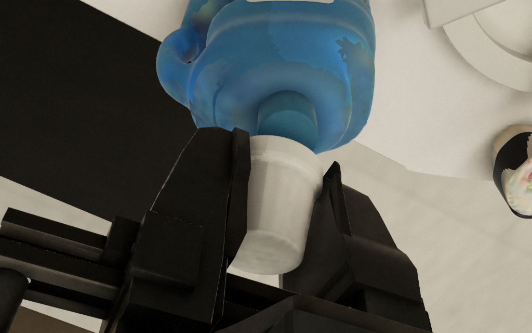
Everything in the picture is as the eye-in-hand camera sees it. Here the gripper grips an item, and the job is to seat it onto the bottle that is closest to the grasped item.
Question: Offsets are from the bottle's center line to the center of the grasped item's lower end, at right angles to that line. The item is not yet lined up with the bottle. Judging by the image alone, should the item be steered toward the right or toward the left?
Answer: Toward the right
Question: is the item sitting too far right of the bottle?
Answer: no
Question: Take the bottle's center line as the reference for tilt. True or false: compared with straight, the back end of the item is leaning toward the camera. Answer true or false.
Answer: false
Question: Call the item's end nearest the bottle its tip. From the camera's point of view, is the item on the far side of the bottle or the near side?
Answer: The far side
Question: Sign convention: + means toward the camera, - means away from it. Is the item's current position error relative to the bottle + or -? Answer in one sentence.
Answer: The error is -.
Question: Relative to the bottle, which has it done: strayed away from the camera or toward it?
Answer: away
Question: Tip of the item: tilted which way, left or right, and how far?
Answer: 7.1° to the right
